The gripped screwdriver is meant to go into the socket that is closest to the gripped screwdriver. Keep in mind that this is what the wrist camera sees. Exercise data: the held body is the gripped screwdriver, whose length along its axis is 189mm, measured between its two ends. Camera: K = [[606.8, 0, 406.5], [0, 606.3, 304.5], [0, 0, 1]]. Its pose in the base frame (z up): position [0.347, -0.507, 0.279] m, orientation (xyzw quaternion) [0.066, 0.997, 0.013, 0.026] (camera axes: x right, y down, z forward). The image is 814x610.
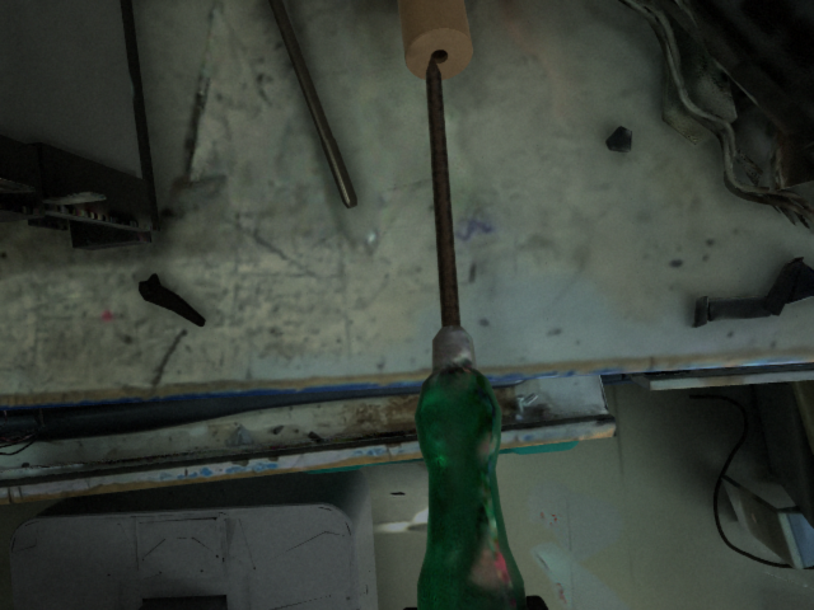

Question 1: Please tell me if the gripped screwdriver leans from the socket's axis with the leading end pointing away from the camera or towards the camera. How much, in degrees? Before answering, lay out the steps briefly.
Leading end at (432,59)
50 mm back along its center line: (442,197)
If it were straight, that would be at (452,197)
The difference has a component of 1.2 px towards the camera
At about 1.87 px/mm, that's 1.2 / 1.87 = 0.6 mm
Its tail end leans asin(0.6 / 50) = 1° that way, so its leading end points away from the camera
Answer: 1° away
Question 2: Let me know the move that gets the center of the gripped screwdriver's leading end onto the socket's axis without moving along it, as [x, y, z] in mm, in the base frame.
[-2.6, 1.8, -4.2]
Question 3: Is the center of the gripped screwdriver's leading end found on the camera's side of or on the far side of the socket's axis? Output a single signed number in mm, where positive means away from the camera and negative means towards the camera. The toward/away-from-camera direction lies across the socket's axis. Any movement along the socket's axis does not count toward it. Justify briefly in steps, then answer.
Leading end at (432,59), socket at (439,56)
Gap along the axis ≈ 5.0 mm
Pushed straight in, it lands at (430,47)
Its miss has a component of 10.9 px towards the camera
Scale that way ≈ 2.34 px/mm
Offset = 10.9 / 2.34 = 4.7 mm
Answer: -4.7
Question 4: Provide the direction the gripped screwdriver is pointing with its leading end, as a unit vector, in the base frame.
[-0.06, -0.91, -0.40]
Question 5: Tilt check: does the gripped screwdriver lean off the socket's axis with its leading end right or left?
Right
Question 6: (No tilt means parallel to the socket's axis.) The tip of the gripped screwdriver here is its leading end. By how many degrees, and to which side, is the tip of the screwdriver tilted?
3° to the right
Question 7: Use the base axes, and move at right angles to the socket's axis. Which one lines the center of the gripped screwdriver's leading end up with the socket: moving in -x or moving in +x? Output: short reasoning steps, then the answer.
Move right ≈ 2.3 mm, along [-1.00, -0.02, 0.05]
Move away from the camera ≈ 4.7 mm, along [-0.06, 0.39, -0.92]
x: 2.3 × -1.0 + 4.7 × -0.06 = -2.6 mm
Answer: -x
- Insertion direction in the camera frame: [-0.10, -0.92, 0.37]
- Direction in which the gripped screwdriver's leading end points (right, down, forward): [-0.04, -0.93, 0.38]
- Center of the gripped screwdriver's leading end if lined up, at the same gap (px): (441,69)
